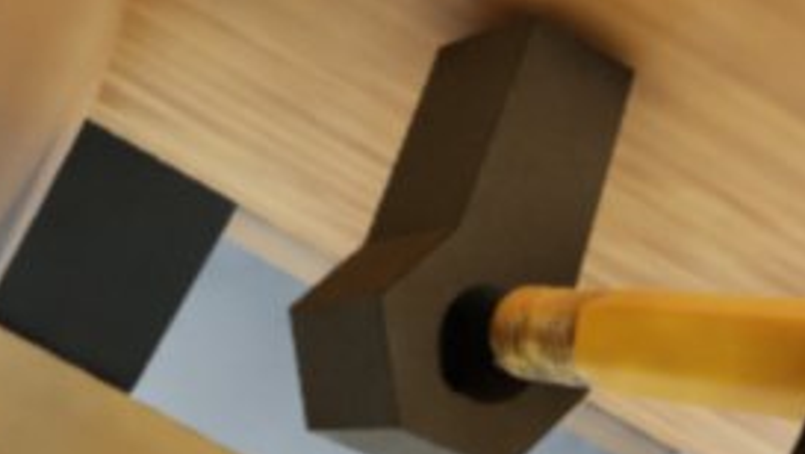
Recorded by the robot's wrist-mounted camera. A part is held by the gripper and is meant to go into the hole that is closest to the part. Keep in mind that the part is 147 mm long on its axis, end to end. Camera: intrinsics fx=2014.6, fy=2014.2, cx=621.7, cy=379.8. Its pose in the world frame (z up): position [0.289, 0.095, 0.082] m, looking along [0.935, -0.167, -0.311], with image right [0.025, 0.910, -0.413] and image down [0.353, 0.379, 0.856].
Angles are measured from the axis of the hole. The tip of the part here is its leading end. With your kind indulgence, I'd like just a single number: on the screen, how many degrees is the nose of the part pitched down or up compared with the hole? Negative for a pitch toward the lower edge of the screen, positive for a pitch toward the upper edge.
+5.3°

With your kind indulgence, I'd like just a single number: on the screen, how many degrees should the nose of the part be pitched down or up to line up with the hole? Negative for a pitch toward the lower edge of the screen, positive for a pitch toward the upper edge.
-5.3°

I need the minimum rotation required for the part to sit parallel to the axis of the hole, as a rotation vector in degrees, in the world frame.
[-4, -5, 0]

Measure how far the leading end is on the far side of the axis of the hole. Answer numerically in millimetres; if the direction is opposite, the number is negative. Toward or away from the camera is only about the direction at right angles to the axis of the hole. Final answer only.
-5

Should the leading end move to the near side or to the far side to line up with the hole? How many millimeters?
Far side, 5 mm

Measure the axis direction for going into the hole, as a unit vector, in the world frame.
[0.77, -0.64, 0.00]

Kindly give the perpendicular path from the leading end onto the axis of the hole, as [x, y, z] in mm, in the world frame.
[2.8, 3.4, -2.4]

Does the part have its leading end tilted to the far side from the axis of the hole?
Yes

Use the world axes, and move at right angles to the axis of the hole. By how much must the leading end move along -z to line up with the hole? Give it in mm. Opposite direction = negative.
2

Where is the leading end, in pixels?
(529, 333)

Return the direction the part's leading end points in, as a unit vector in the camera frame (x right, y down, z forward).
[-0.51, -0.07, 0.86]

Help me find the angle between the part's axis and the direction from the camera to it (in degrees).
28.2°

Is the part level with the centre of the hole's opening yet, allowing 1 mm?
No

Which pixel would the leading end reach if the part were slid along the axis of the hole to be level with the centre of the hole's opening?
(438, 342)

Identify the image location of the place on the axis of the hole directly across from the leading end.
(582, 337)
